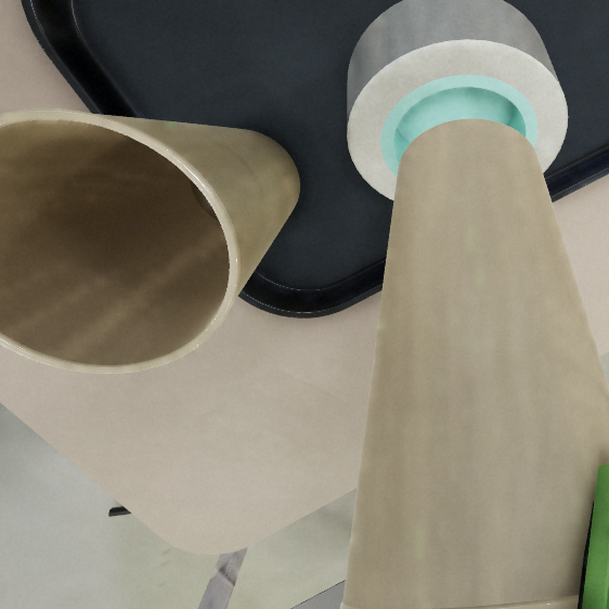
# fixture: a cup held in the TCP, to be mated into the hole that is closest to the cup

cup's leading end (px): (469, 171)
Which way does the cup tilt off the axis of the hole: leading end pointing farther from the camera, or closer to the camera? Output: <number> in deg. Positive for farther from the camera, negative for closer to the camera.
1
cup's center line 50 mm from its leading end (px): (476, 259)
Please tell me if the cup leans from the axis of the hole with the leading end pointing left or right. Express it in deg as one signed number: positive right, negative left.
5
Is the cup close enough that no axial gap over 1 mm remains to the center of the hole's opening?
no
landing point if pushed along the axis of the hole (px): (459, 124)
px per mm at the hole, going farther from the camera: 1.4
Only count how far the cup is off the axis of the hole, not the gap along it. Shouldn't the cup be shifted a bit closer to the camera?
No
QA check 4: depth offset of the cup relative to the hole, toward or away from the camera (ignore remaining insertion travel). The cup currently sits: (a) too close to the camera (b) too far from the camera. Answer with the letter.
a
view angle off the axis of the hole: 44°
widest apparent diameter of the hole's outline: 134 px
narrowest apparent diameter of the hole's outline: 100 px
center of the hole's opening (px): (460, 144)
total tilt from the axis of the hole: 5°
